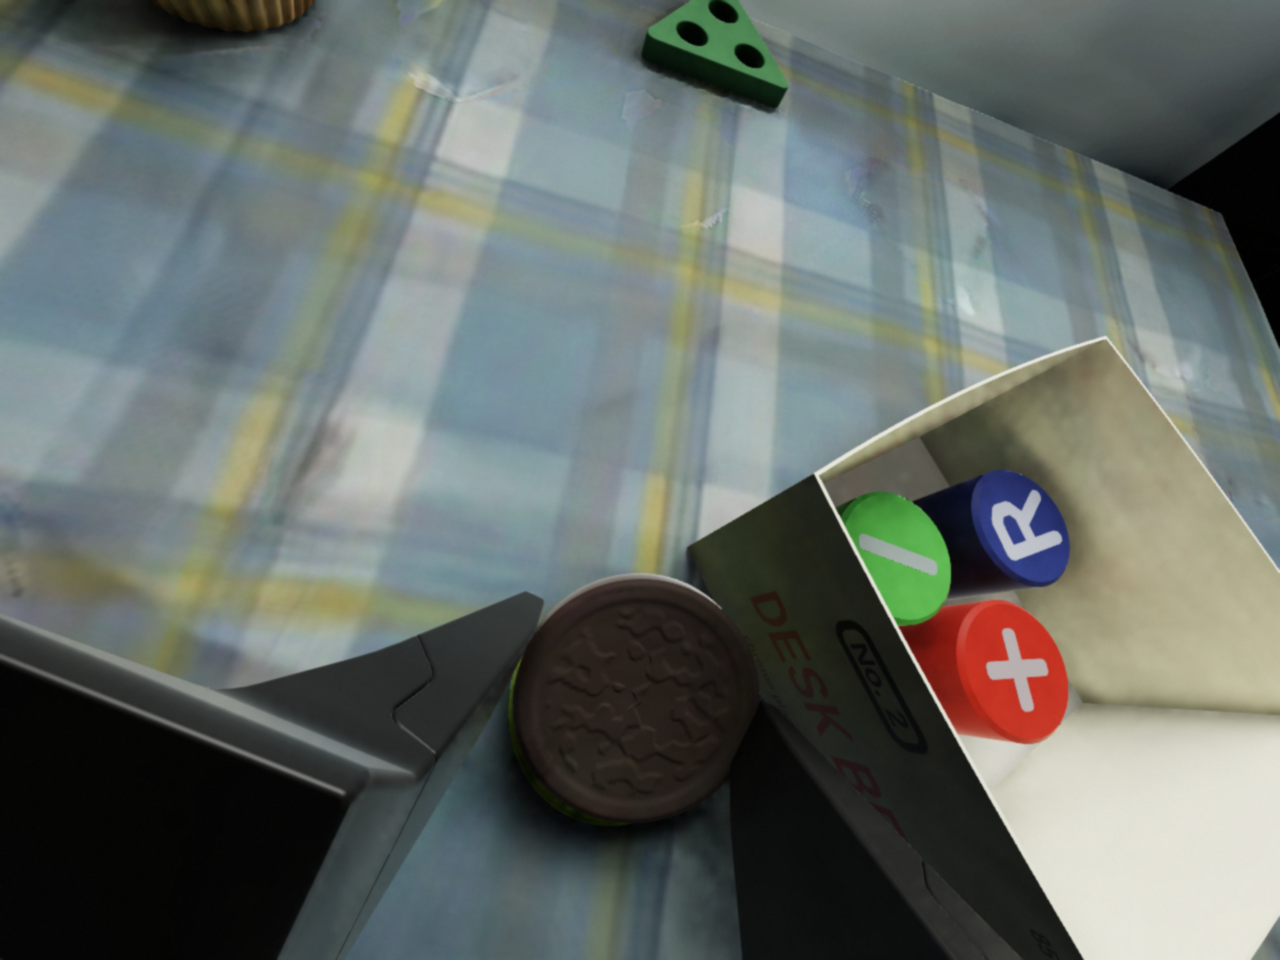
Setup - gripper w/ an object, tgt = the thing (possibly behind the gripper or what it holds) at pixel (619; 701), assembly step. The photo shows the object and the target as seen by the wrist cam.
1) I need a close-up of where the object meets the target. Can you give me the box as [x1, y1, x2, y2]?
[450, 450, 950, 950]
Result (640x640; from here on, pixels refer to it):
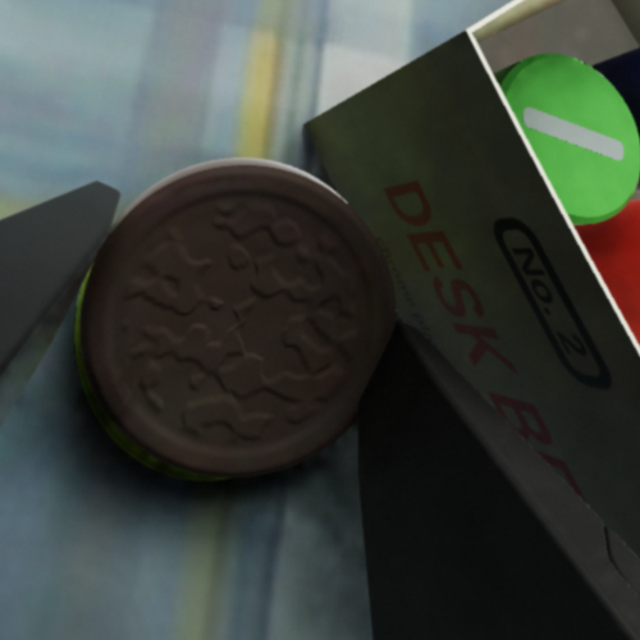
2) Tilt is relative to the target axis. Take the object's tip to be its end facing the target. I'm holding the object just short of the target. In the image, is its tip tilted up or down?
Up
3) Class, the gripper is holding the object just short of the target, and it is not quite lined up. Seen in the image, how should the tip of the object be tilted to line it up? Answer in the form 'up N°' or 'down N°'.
down 22°
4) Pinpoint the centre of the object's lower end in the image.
[238, 304]
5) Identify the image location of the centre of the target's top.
[217, 321]
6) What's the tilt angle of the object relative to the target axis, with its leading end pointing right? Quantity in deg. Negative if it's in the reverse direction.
9
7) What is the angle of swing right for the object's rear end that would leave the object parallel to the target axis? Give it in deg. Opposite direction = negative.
9
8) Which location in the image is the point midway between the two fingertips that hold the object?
[235, 283]
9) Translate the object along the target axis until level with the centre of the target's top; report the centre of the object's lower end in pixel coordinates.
[220, 302]
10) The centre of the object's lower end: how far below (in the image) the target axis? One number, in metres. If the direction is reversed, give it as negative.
-0.003
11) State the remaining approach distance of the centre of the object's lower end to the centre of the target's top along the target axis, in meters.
Can't tell exactly from nearly end-on: probably 0.004 to 0.017 m. A side view would help.
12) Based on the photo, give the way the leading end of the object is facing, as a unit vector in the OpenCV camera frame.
[-0.10, -0.04, 0.99]
